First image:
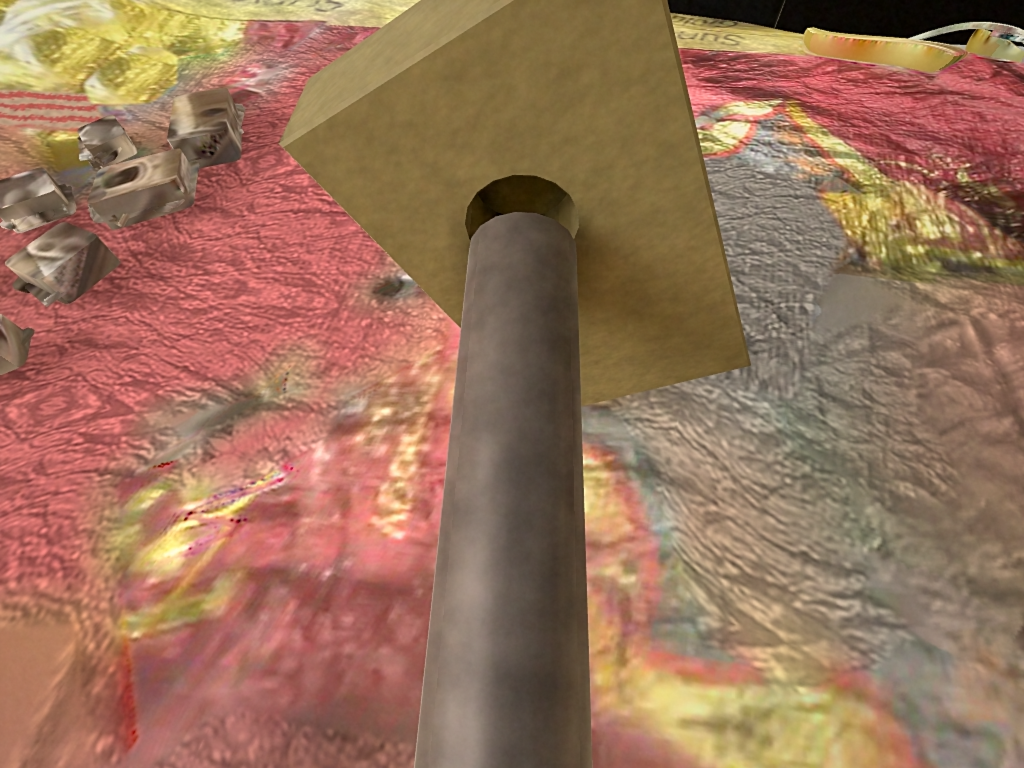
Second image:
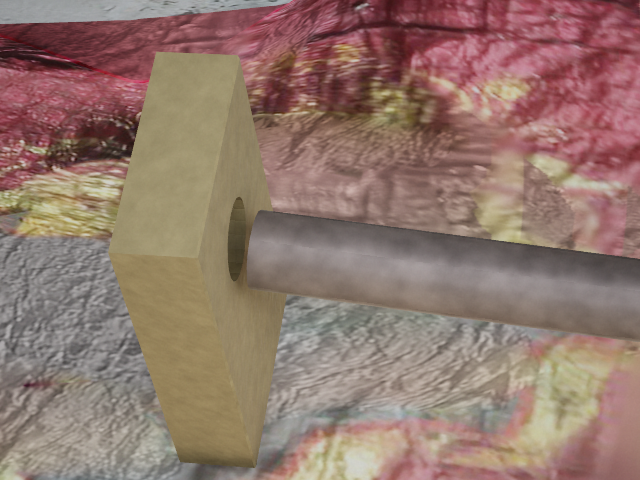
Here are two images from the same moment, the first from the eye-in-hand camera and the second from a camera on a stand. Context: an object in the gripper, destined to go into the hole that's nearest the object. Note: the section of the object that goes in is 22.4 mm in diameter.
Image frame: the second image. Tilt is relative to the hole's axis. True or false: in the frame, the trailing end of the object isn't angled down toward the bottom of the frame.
False
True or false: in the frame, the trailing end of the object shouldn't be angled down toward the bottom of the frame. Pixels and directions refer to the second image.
True
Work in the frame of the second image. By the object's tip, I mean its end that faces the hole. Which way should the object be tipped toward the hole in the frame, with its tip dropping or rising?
dropping
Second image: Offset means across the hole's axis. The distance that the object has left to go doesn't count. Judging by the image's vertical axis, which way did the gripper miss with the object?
Down
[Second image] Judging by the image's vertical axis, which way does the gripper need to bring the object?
Up
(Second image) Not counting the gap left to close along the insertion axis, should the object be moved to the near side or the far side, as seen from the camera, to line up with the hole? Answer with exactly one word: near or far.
near
